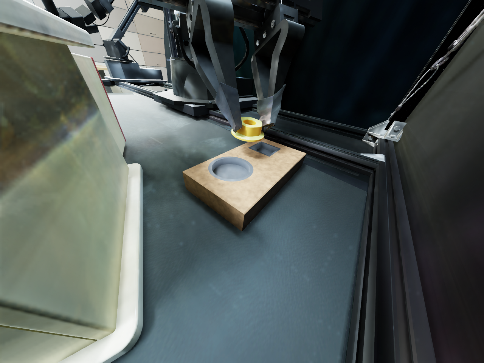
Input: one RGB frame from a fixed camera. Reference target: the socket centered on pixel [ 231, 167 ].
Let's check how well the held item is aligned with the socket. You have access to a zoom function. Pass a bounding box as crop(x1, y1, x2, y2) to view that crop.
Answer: crop(200, 110, 300, 210)
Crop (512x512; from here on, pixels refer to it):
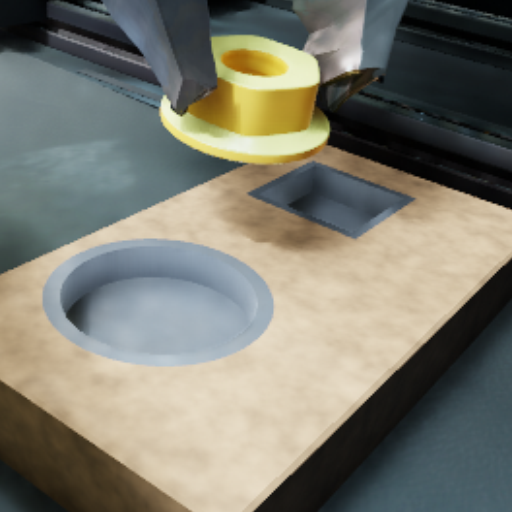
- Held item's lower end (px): (244, 124)
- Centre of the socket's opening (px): (159, 294)
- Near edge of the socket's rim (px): (150, 354)
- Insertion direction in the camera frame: [-0.08, 0.78, 0.62]
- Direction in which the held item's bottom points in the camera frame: [-0.13, 0.72, 0.68]
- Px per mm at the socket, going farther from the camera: 2.8
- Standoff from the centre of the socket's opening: 24.9 mm
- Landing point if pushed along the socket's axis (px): (232, 233)
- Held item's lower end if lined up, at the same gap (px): (164, 174)
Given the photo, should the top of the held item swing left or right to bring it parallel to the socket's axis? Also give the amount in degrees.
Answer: 3° left
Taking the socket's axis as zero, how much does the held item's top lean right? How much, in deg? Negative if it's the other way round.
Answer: 3
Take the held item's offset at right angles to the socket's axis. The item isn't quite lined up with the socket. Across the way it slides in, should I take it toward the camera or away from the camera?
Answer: toward
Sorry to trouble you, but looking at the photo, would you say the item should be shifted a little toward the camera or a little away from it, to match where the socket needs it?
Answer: toward
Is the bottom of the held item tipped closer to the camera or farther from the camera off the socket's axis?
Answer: Farther
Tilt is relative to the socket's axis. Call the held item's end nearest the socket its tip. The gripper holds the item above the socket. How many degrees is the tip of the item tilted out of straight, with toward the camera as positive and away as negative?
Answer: -5°
